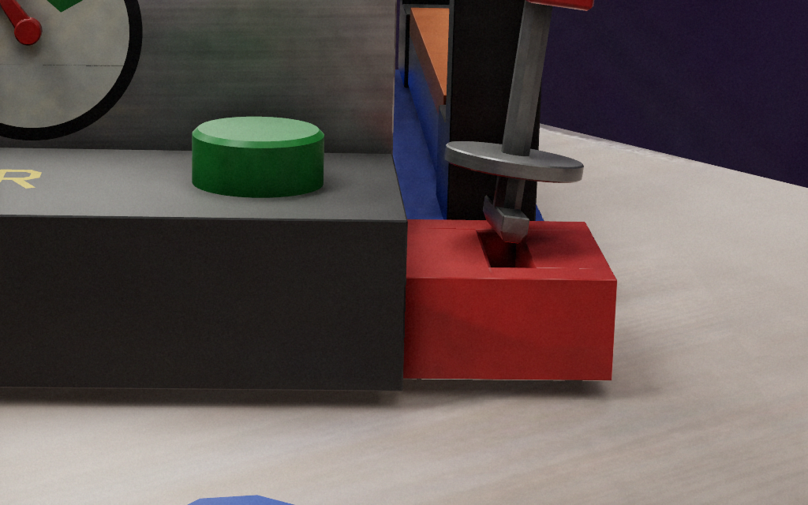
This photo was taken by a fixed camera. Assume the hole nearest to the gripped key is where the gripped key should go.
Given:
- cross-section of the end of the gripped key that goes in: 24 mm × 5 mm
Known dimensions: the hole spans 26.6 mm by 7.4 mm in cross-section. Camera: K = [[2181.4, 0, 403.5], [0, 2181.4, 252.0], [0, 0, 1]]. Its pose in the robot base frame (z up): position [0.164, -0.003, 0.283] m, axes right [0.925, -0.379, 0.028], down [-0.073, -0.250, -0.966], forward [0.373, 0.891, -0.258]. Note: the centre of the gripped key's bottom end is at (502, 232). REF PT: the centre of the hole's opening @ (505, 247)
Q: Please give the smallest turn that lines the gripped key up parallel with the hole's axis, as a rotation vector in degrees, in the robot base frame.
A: [2, -8, 0]
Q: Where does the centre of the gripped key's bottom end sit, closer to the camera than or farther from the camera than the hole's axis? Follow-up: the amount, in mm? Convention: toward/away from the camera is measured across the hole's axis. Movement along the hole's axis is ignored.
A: 3 mm farther
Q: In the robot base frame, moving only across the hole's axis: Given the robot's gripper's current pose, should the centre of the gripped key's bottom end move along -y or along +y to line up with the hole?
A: -y
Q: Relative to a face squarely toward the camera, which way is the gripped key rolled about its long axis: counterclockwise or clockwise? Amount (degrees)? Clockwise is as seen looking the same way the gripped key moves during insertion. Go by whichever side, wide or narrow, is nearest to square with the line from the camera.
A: 10° counterclockwise
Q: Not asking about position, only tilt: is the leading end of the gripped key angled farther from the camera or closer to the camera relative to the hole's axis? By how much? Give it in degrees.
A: 6° closer
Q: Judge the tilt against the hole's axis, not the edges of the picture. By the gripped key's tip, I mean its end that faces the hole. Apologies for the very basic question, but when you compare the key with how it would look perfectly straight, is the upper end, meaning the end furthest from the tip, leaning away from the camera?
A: Yes
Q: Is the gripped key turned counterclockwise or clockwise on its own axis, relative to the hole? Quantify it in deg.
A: 2° counterclockwise
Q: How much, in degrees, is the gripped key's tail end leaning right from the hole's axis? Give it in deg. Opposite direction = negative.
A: +6
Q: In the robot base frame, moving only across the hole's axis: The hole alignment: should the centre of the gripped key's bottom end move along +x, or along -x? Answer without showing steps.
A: -x
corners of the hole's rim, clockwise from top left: (478, 229), (518, 230), (533, 267), (491, 266)
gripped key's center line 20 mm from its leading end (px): (519, 127)
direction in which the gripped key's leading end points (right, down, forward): [-0.15, 0.98, 0.17]
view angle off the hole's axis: 75°
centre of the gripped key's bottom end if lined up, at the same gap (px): (505, 237)
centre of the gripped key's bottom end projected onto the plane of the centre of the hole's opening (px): (502, 243)
